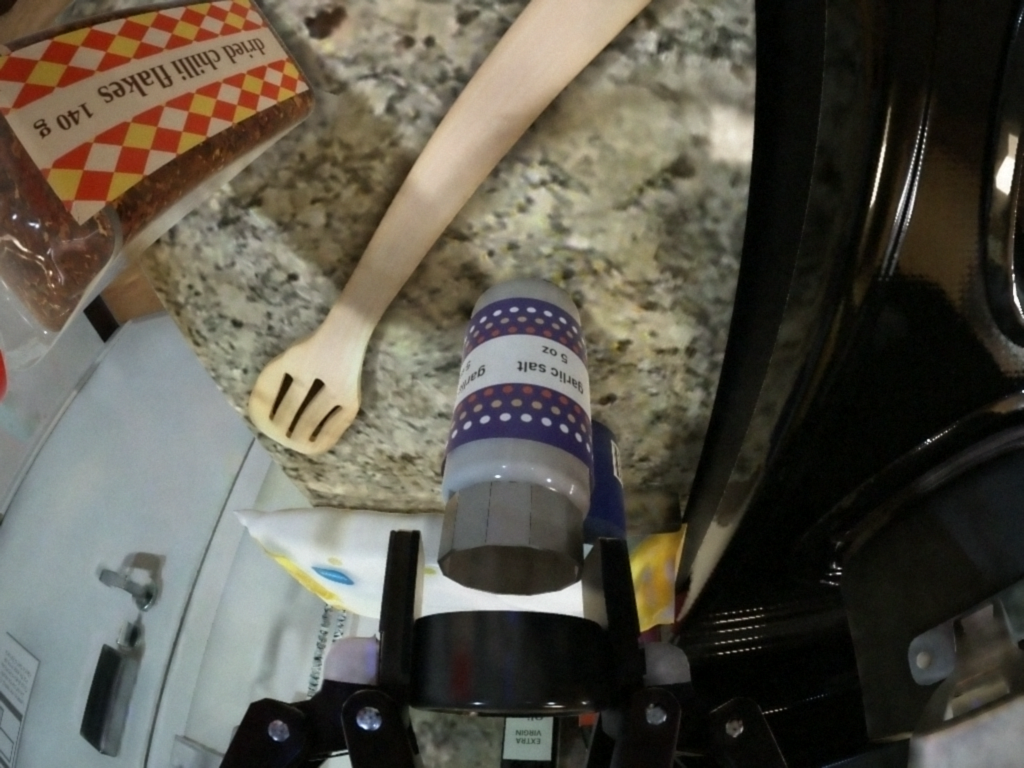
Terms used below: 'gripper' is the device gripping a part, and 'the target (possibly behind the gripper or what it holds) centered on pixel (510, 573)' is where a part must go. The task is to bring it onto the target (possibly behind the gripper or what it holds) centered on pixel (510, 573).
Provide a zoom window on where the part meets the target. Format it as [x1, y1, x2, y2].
[410, 458, 720, 768]
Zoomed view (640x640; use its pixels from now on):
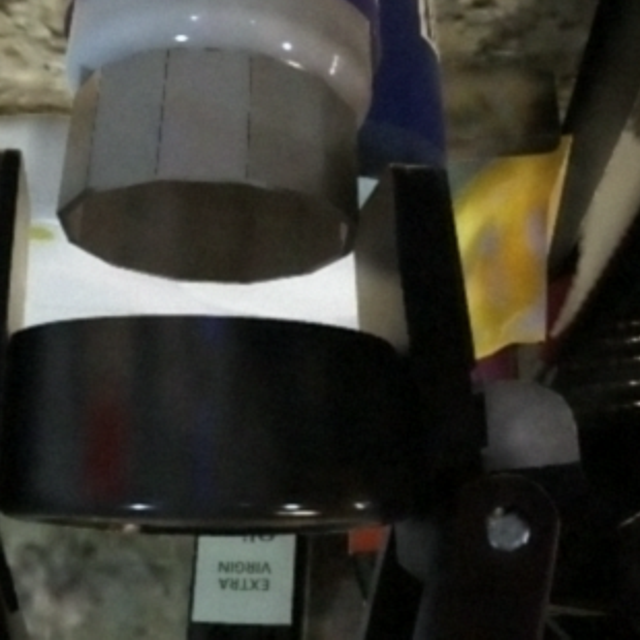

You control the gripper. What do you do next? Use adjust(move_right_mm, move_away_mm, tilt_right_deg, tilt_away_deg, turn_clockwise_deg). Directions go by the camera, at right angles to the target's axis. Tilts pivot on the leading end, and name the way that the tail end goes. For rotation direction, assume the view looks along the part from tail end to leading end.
adjust(0.1, 6.9, -5, -1, 0)
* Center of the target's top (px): (207, 237)
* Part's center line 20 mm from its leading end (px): (201, 521)
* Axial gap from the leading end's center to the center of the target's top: 17.7 mm
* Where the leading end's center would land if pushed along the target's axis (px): (207, 217)
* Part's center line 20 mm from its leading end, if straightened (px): (186, 520)
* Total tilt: 4.9°
